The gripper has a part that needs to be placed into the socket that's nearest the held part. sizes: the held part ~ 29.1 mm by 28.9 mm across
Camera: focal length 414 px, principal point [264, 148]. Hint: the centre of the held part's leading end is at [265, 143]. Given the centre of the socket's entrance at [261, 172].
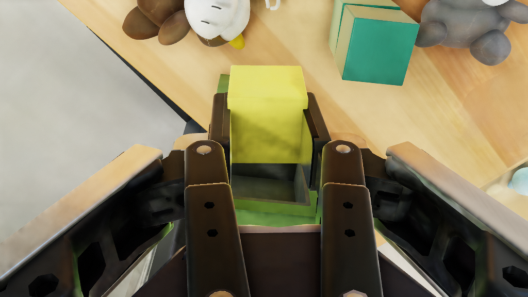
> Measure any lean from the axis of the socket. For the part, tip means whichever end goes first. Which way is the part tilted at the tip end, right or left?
Right

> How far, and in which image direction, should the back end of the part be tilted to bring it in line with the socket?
6° to the right

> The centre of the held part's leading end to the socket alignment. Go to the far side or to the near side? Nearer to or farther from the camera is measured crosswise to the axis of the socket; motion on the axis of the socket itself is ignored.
near side

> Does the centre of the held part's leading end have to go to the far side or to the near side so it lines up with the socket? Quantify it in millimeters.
11 mm to the near side

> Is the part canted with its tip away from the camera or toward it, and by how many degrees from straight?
Tip away from the camera, 4°

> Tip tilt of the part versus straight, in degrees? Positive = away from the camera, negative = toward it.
+4°

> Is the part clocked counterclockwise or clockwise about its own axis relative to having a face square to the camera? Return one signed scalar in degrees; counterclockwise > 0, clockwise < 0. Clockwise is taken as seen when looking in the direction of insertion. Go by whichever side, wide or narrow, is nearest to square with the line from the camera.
2

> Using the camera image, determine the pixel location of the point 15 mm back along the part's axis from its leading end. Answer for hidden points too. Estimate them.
[266, 112]

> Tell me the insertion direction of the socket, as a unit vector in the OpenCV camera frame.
[-0.13, 0.84, 0.52]

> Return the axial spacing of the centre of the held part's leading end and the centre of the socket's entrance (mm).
8

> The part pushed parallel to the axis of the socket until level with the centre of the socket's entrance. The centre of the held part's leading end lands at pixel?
[262, 158]
